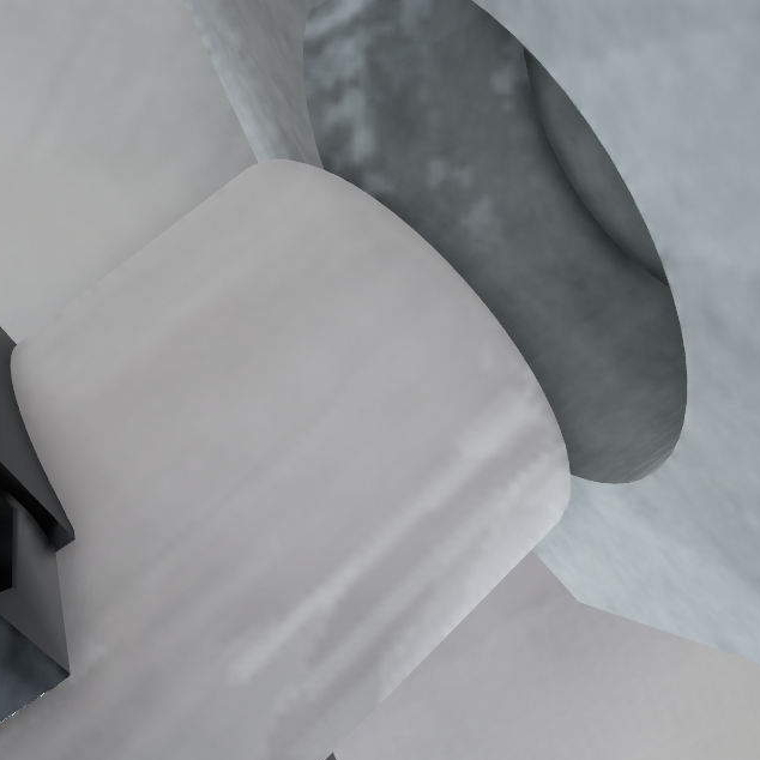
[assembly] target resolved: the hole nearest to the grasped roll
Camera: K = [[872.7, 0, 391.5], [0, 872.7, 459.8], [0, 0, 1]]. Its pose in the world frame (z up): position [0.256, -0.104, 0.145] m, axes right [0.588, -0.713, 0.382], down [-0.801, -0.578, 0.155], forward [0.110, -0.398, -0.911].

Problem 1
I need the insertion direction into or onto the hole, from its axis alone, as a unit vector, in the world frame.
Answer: [0.95, -0.32, 0.00]

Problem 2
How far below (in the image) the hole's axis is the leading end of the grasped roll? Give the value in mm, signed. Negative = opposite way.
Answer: 3.3

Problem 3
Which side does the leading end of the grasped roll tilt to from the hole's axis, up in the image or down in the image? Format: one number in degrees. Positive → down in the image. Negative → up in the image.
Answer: -6

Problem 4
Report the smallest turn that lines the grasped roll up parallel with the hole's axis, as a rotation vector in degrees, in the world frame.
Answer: [-1, -3, -6]

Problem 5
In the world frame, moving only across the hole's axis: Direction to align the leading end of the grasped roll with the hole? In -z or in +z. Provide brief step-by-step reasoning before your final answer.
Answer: Move down in the image ≈ -3.3 mm, along [-0.31, -0.92, 0.24]
Move away from the camera ≈ -12.8 mm, along [-0.08, -0.23, -0.97]
z: -3.3 × 0.24 + -12.8 × -0.97 = 11.6 mm
So: +z

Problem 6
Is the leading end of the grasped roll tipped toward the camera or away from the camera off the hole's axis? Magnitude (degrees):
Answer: away, 2°

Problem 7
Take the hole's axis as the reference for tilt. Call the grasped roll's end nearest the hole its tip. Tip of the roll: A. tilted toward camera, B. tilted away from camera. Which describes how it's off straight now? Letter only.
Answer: B

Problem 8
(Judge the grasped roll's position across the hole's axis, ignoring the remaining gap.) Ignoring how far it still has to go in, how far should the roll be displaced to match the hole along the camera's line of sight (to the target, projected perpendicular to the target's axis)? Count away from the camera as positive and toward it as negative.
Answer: -12.8 mm

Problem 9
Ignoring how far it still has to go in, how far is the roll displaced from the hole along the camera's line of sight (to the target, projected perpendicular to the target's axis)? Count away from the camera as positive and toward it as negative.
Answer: +12.8 mm
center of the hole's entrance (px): (469, 257)
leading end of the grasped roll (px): (403, 351)
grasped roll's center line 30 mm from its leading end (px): (142, 583)
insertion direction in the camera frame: [0.78, -0.57, 0.23]
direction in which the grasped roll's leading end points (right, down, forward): [0.71, -0.66, 0.25]
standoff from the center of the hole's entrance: 4.4 mm
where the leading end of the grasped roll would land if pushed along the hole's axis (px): (441, 325)
